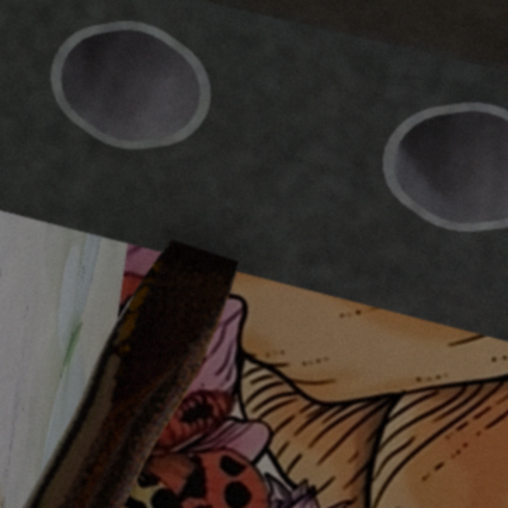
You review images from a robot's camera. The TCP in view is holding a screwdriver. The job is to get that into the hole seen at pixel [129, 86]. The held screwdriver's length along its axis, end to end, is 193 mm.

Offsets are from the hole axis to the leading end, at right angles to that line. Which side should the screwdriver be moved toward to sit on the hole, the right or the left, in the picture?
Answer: left
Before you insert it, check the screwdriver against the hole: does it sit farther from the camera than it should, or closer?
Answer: Farther
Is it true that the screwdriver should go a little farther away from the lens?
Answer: No
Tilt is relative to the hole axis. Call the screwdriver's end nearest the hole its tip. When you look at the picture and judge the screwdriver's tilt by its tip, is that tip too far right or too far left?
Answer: The tip is too far right.
